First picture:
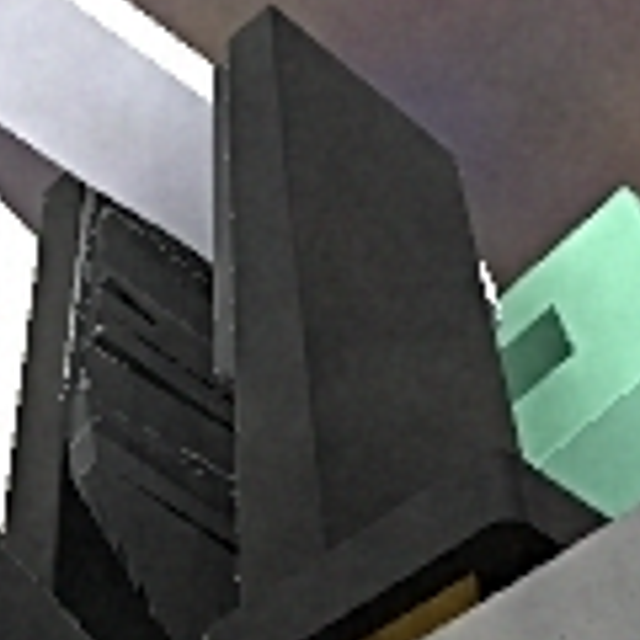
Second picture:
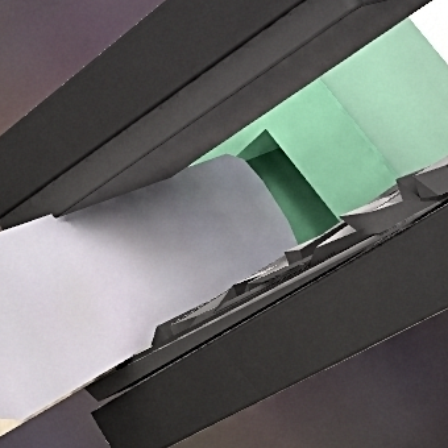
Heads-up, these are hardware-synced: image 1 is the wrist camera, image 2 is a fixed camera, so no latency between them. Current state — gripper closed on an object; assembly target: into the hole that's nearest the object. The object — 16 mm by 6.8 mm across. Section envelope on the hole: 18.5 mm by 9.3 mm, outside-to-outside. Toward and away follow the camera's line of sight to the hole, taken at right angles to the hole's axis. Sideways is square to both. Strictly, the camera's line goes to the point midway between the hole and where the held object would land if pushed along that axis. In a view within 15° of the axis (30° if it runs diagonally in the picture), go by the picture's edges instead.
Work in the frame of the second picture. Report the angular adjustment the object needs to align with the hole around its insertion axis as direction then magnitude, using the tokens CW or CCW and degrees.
CCW 6.7
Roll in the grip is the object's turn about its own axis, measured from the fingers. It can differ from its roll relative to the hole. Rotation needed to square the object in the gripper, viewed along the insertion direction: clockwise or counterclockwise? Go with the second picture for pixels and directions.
Clockwise
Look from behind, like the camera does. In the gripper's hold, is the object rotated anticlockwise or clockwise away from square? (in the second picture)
It's rotated anticlockwise by 1.6 degrees.
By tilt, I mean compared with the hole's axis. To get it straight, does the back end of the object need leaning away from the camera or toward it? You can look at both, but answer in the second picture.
Away from the camera
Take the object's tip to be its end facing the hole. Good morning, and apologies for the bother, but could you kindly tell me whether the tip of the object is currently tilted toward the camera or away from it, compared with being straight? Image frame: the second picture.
Away
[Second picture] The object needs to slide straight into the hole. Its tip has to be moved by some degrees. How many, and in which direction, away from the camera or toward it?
2.7 degrees, toward the camera.
